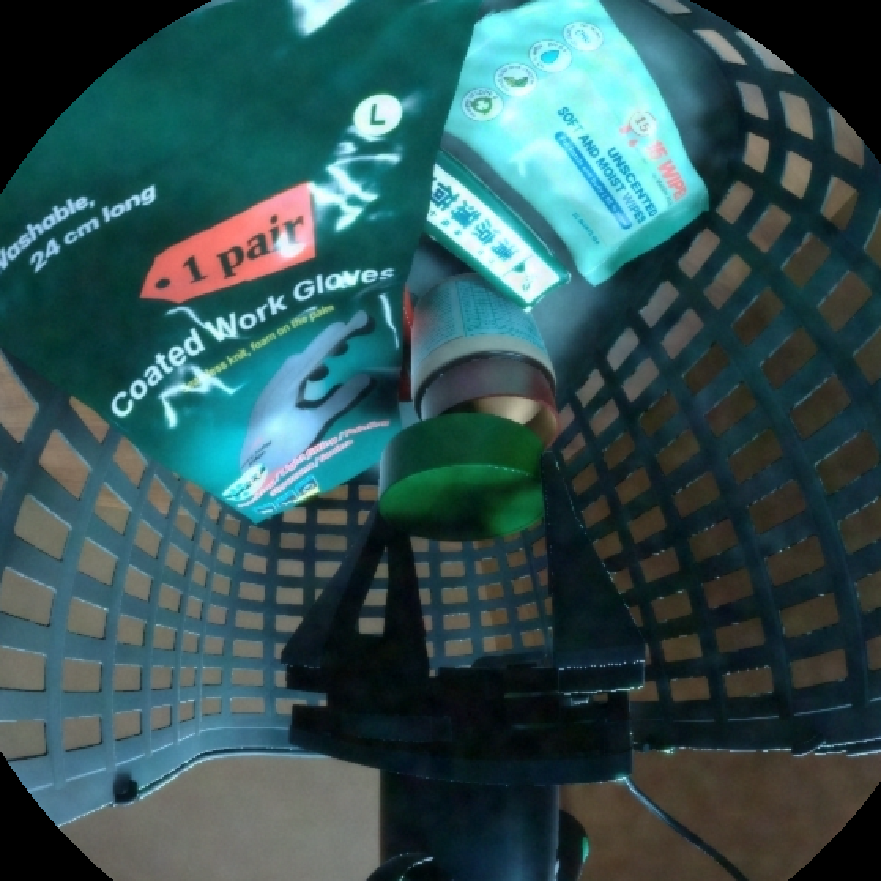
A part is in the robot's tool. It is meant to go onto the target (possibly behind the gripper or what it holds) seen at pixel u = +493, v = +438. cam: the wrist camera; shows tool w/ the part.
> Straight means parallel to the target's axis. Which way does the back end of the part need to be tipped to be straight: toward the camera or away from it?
The back end needs to be tipped away from the camera.
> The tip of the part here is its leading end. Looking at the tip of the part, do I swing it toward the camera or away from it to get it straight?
Toward
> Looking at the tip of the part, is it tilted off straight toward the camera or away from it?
Away
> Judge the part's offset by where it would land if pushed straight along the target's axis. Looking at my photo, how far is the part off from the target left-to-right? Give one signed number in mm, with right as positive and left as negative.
-13.9 mm
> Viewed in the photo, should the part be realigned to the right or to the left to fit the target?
Right
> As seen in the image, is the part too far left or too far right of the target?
Too far left
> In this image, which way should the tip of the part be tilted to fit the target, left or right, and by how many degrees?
Left, 3 degrees
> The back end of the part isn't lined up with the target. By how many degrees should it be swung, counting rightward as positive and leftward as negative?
+3°
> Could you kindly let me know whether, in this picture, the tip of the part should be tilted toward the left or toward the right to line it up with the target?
The tip should be tilted toward the left.
